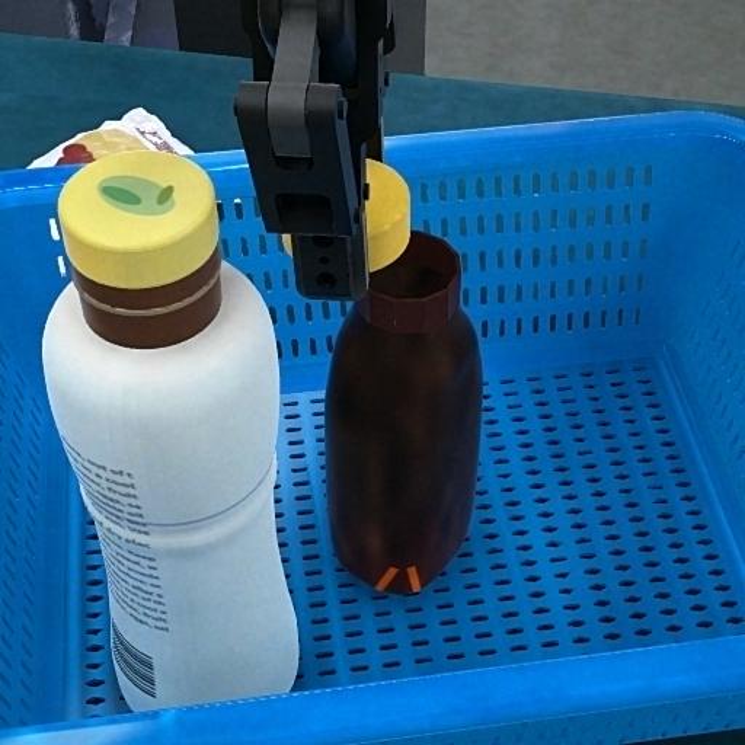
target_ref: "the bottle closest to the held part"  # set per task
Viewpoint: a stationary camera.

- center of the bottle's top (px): (407, 265)
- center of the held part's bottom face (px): (346, 233)
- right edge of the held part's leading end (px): (410, 233)
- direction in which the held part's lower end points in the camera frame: [0.02, 0.70, 0.72]
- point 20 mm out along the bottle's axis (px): (408, 216)
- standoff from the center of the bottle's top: 7.3 mm
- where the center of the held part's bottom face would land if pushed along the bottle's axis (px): (346, 251)
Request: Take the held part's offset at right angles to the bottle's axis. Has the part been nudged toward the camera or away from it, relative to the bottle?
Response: Away from it
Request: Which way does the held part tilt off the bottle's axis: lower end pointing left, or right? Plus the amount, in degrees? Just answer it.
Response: 1° right
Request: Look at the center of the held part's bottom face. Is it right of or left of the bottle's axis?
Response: left
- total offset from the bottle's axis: 20.7 mm
